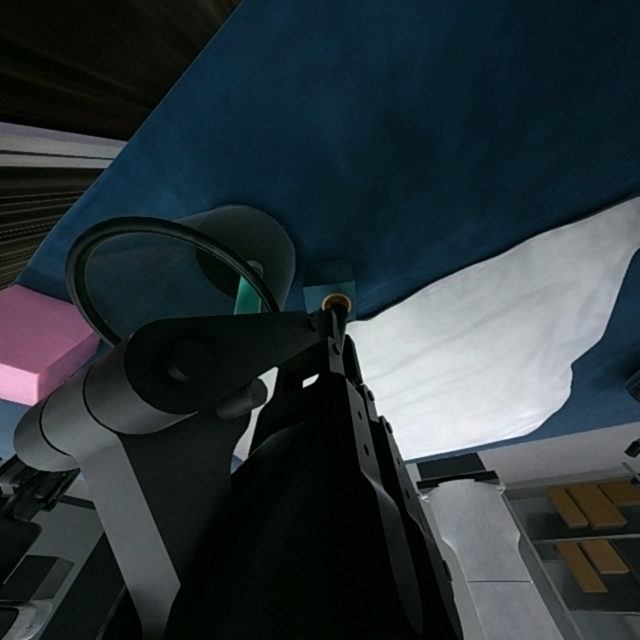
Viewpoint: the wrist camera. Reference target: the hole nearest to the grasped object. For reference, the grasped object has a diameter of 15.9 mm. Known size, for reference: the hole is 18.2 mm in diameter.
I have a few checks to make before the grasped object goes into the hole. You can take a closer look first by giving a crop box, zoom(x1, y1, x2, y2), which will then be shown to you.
zoom(280, 260, 380, 360)
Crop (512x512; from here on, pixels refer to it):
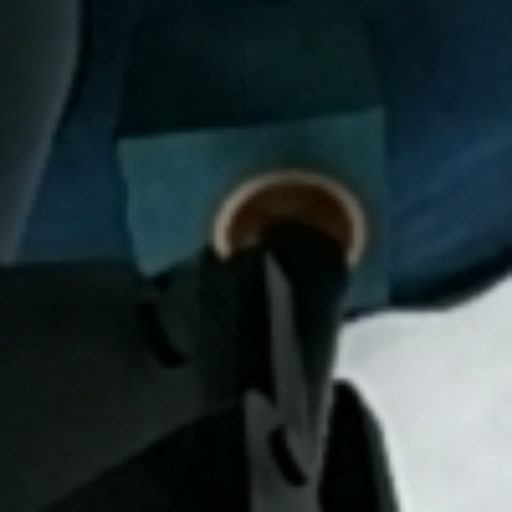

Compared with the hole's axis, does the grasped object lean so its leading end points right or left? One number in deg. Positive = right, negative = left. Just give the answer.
+10

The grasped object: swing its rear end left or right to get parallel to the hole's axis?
Right

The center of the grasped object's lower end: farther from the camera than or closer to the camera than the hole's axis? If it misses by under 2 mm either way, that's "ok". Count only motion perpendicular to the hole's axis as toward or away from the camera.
ok

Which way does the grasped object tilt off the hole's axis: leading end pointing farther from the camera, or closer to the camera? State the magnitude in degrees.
1° farther

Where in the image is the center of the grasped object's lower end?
(293, 269)

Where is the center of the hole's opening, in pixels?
(289, 236)

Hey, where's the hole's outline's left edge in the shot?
(226, 243)

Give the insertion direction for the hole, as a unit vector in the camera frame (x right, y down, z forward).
[0.02, -0.60, 0.80]

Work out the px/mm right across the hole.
7.0

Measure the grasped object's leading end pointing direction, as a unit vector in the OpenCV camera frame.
[0.19, -0.58, 0.79]

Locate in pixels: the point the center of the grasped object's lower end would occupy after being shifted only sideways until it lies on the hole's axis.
(292, 267)

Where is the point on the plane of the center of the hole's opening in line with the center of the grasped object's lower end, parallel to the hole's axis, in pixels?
(290, 239)
